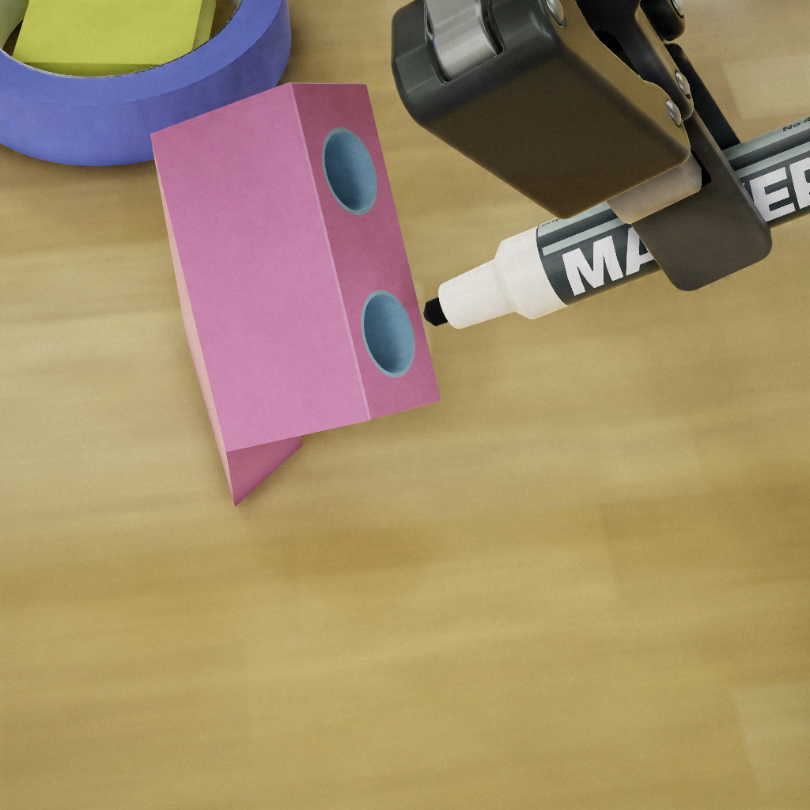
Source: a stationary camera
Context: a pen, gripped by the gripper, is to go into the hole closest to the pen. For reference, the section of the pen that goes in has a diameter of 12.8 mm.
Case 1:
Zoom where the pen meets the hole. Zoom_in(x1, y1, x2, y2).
zoom_in(270, 120, 650, 500)
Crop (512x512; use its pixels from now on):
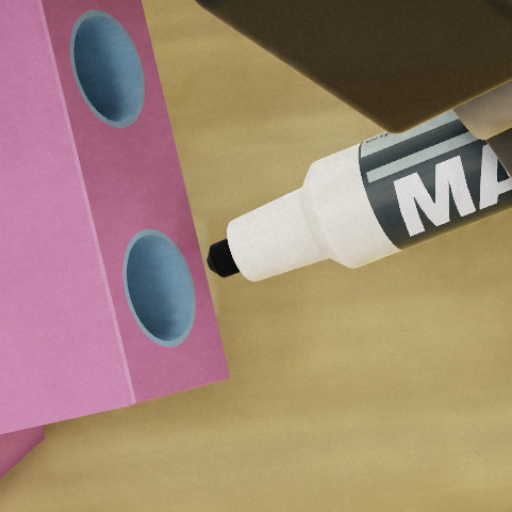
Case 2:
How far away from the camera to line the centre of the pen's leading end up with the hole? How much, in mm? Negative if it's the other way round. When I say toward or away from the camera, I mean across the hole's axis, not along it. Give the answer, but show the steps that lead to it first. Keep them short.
Leading end at (210, 264), hole at (159, 287)
Gap along the axis ≈ 13.5 mm
Pushed straight in, it lands at (143, 281)
Its miss has a component of 13.8 px closer to the camera
Scale that way ≈ 3.44 px/mm
Offset = 13.8 / 3.44 = 4.0 mm
Final answer: +4.0
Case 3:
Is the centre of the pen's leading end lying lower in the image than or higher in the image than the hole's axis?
higher
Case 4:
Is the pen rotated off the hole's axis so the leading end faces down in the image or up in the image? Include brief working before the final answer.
Leading end at (210, 264)
30 mm back along its center line: (377, 198)
If it were straight, that would be at (367, 223)
The difference has a component of 22.0 px up in the image
At about 6.45 px/mm, that's 22.0 / 6.45 = 3.4 mm
Its rear end leans asin(3.4 / 30) = 7° that way, so its leading end points down in the image
Final answer: down
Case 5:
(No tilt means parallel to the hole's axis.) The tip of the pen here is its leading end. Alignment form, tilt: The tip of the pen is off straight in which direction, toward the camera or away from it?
The tip is off straight by 13° toward the camera.
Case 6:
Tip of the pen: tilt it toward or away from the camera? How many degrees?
Away, 13°
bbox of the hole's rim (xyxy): [126, 234, 192, 341]
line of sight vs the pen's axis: 70 deg
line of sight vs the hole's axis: 55 deg
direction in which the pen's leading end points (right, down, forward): [-0.87, 0.32, 0.37]
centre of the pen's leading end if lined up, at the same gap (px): (225, 270)
